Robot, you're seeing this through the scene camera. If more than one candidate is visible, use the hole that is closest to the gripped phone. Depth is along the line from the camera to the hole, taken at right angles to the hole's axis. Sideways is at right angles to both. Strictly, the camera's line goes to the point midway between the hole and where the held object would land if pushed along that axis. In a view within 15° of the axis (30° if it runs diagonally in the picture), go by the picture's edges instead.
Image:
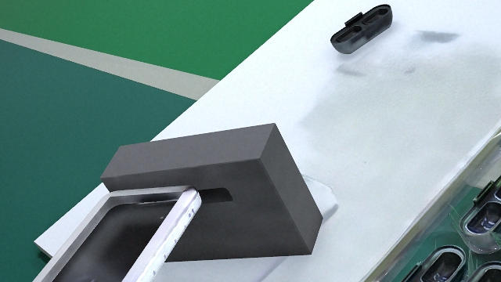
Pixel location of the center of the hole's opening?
[181, 199]
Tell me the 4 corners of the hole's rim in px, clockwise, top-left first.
[131, 197], [226, 187], [234, 200], [140, 209]
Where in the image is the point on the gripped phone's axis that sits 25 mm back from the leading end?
[138, 216]
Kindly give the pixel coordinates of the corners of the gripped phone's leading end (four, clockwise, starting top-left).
[112, 190], [194, 183], [200, 197], [118, 203]
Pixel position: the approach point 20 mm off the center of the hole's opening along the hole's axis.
[170, 220]
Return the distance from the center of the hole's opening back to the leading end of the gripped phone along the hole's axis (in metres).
0.003
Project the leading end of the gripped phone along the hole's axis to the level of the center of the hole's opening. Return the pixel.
[156, 191]
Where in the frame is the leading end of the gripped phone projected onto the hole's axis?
[179, 201]
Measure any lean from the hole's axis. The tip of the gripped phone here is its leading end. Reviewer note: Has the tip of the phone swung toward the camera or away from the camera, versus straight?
The tip has swung 7° away from the camera.
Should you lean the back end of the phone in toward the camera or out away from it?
away
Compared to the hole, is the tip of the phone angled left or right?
Right.
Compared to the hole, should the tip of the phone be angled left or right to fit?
Left.
